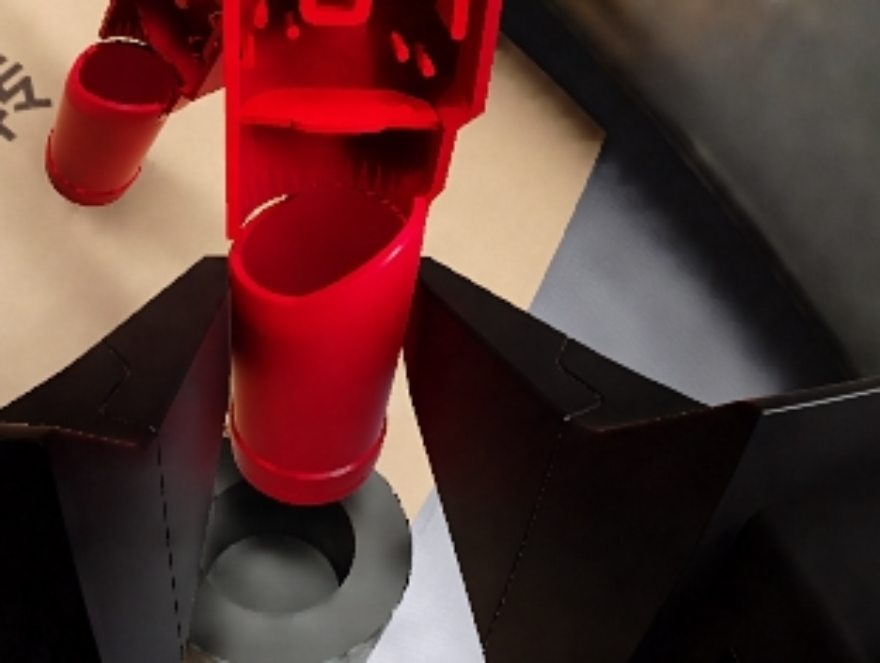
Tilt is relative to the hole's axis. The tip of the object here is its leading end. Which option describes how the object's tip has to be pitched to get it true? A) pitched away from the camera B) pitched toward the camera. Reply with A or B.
A
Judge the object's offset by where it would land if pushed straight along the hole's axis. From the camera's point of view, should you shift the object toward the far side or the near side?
The near side
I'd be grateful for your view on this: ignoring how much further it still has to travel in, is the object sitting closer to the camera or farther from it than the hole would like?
farther
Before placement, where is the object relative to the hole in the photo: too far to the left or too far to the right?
It's too far to the right.
